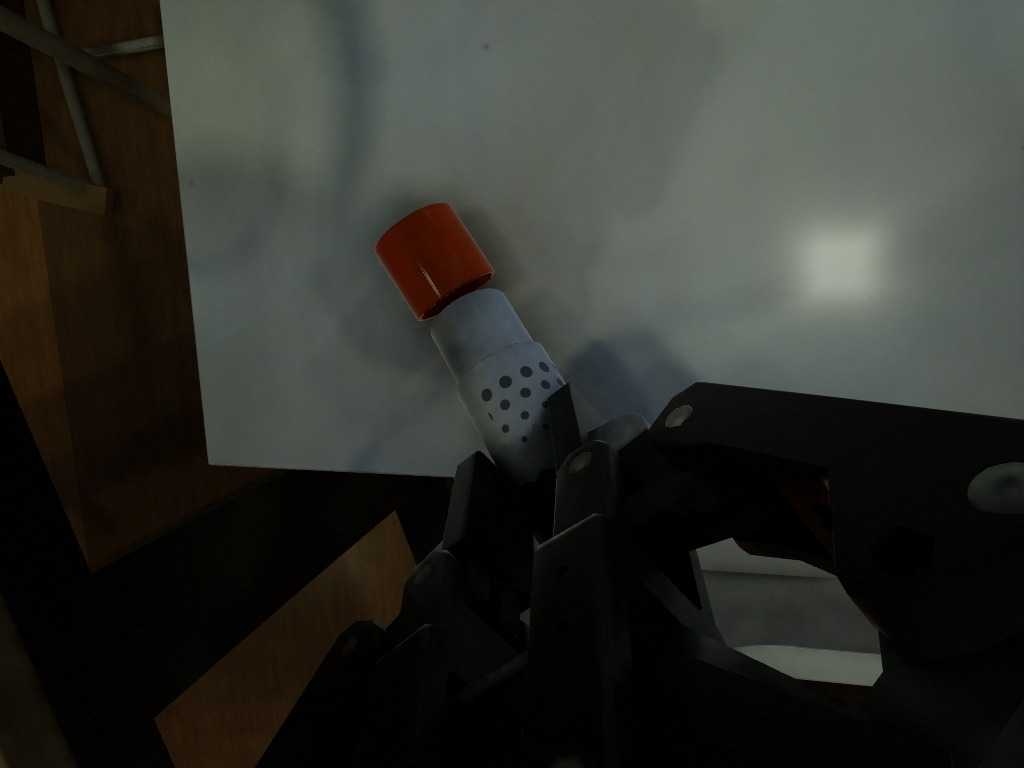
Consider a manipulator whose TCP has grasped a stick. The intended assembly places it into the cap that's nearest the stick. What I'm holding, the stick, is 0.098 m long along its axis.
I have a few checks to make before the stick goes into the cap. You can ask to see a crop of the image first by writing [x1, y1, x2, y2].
[290, 220, 630, 560]
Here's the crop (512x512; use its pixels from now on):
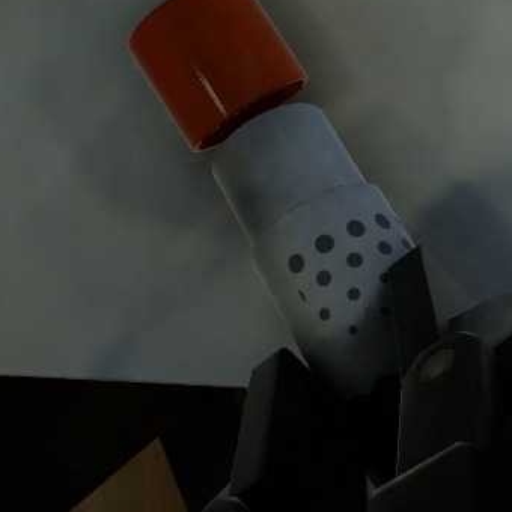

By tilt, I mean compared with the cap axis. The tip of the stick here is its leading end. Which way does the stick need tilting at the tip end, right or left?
Left

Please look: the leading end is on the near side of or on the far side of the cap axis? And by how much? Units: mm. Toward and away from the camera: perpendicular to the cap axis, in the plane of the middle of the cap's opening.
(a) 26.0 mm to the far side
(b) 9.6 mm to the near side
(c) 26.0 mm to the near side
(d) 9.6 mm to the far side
b

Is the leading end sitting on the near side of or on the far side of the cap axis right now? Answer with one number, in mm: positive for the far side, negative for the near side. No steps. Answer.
-9.6

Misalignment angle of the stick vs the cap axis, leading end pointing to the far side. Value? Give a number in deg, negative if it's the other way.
21

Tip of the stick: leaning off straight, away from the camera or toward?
Away

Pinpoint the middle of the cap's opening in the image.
(251, 115)

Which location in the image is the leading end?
(268, 144)

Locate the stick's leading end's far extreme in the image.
(282, 168)

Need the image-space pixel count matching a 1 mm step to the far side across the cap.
0.7

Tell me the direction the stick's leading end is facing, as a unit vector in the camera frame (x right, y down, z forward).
[-0.47, -0.81, 0.34]

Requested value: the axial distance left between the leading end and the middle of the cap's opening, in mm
7.7

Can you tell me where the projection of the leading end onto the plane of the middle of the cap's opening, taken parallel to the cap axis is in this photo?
(246, 110)

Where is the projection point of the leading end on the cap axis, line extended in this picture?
(272, 148)
